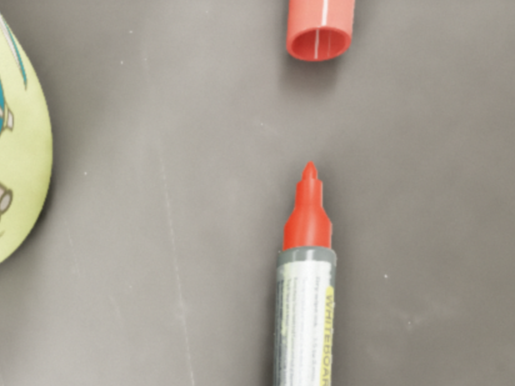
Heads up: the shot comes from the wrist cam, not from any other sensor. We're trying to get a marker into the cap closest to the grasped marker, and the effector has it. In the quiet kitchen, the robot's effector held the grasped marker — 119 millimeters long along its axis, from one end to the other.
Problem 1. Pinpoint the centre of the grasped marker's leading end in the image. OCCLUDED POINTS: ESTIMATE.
(310, 161)
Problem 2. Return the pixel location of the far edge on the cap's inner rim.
(317, 59)
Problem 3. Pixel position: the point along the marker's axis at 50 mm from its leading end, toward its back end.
(303, 334)
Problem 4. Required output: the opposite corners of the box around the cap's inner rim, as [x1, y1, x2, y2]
[291, 29, 345, 59]
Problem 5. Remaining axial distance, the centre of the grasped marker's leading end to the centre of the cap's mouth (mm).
29 mm
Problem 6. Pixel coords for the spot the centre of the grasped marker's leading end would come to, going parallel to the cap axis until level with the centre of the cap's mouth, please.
(319, 44)
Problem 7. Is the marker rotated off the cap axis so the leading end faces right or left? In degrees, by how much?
Left, 2°
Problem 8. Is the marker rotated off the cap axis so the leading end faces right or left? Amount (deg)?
Left, 2°
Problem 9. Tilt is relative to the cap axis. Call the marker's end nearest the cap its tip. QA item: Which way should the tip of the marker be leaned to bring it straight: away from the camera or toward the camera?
The tip should be leaned 8° toward the camera.
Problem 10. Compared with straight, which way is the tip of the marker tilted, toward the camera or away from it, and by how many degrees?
Away from the camera, 8°
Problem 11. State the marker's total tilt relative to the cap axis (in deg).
8°
